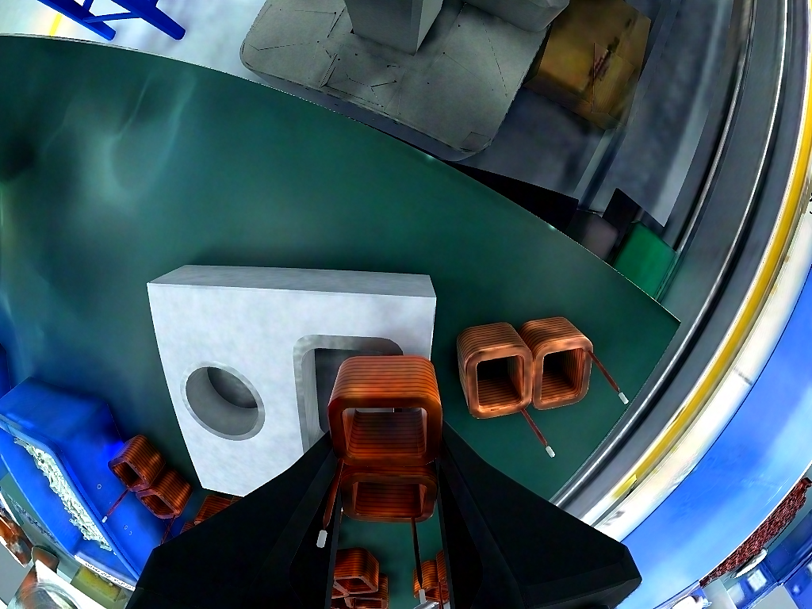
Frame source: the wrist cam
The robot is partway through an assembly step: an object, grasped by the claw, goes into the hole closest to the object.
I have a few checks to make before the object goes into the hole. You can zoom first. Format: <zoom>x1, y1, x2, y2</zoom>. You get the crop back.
<zoom>180, 219, 570, 609</zoom>
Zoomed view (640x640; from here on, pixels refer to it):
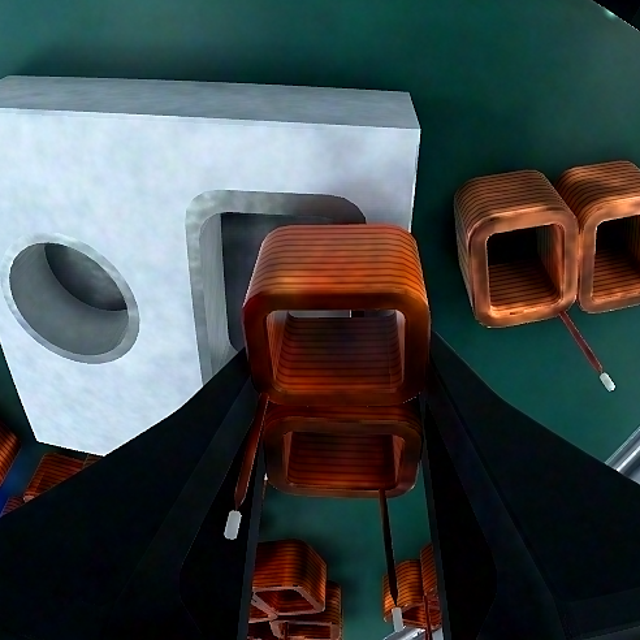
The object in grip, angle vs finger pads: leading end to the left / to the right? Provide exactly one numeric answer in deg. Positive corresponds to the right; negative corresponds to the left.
0
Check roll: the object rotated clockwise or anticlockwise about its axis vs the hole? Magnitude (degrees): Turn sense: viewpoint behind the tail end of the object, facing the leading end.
3° anticlockwise
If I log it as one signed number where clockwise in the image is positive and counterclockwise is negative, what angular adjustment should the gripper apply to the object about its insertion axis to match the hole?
3°
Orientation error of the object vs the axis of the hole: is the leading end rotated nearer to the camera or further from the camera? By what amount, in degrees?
0°
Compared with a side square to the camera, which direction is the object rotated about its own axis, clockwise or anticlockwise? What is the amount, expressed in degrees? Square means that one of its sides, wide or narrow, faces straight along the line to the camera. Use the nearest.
3° anticlockwise
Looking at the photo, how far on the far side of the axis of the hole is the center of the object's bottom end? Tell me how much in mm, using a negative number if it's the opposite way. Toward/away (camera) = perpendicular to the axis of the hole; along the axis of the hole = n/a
-4
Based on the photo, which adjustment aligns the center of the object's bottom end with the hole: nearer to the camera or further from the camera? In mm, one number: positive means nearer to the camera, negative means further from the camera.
-4
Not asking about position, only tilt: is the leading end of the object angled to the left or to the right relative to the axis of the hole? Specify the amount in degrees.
0°
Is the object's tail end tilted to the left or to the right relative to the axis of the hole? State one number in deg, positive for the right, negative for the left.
0
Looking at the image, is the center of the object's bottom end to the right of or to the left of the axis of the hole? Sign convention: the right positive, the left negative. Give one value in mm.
14
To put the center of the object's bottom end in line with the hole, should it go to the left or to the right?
left
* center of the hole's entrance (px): (277, 326)
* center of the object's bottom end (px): (342, 336)
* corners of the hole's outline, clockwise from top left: (196, 208), (358, 218), (346, 416), (216, 406)
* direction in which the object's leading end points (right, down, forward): [-0.02, -0.33, 0.94]
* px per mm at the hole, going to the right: 4.6
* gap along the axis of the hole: 6 mm
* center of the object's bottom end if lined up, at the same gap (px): (274, 342)
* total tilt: 0°
